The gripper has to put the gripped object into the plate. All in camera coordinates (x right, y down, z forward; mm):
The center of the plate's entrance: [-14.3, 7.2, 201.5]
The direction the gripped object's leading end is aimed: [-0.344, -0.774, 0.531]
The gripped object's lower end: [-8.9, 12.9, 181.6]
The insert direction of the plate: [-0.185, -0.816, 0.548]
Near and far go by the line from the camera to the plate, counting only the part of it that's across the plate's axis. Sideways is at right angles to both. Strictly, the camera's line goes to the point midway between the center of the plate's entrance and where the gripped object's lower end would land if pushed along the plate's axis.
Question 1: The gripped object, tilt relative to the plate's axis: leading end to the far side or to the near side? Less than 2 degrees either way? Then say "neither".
neither
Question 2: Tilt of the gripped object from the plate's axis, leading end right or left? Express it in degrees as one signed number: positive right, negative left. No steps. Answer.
-9
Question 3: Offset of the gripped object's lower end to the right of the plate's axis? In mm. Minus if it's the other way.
+2.9
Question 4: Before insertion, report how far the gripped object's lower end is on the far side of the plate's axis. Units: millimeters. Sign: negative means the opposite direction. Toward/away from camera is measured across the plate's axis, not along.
-13.2
